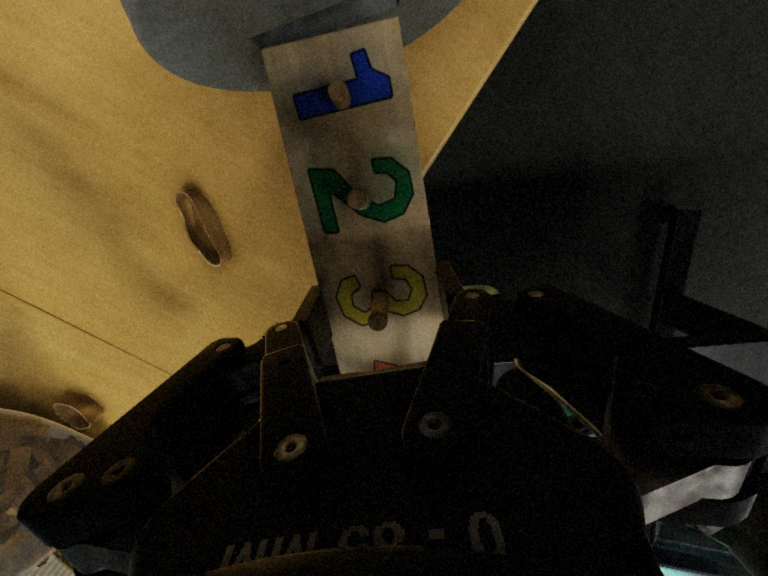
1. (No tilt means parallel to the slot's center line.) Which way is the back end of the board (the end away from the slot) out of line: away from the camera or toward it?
Toward it
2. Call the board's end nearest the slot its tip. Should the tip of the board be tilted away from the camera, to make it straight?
No
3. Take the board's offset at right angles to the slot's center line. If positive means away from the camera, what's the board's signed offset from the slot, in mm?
+2 mm
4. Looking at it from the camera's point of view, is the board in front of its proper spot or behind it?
behind
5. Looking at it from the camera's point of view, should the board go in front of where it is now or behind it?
front
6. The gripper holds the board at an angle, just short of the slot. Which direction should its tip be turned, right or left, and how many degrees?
Left, 6.1 degrees
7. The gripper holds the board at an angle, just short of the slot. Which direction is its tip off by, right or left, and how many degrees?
Right, 6.1 degrees
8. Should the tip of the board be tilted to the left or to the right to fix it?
The tip should be tilted to the left.
